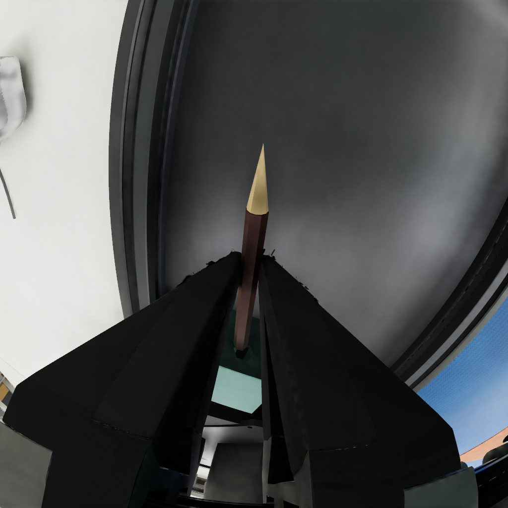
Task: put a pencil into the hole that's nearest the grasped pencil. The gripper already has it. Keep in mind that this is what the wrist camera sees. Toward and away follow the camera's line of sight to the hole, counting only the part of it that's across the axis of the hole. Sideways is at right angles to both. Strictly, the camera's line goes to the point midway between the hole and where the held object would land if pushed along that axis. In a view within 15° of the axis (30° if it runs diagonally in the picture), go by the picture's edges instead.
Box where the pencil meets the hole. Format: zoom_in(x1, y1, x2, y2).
zoom_in(200, 280, 300, 380)
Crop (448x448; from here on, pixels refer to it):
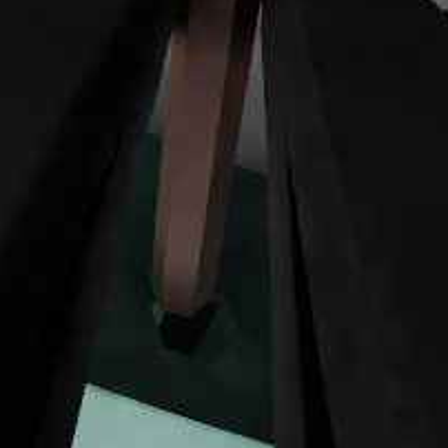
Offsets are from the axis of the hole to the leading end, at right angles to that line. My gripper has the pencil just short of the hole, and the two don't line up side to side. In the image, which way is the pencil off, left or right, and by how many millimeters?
Left, 3 mm
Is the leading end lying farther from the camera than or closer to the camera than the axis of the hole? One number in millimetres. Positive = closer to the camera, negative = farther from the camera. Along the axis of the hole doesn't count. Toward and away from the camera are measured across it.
-2
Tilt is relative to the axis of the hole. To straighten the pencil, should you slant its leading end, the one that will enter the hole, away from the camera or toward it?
toward
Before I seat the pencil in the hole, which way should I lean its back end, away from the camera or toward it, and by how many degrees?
Away from the camera, by 9 degrees.
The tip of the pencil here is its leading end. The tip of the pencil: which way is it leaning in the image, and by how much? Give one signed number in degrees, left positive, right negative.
-10°
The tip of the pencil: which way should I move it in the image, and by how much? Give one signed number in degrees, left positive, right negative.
10°
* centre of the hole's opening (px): [195, 321]
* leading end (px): [181, 292]
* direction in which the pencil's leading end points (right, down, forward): [-0.11, 0.77, 0.63]
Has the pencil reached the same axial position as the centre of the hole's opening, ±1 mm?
yes
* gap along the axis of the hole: 1 mm
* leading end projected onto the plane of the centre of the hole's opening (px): [179, 295]
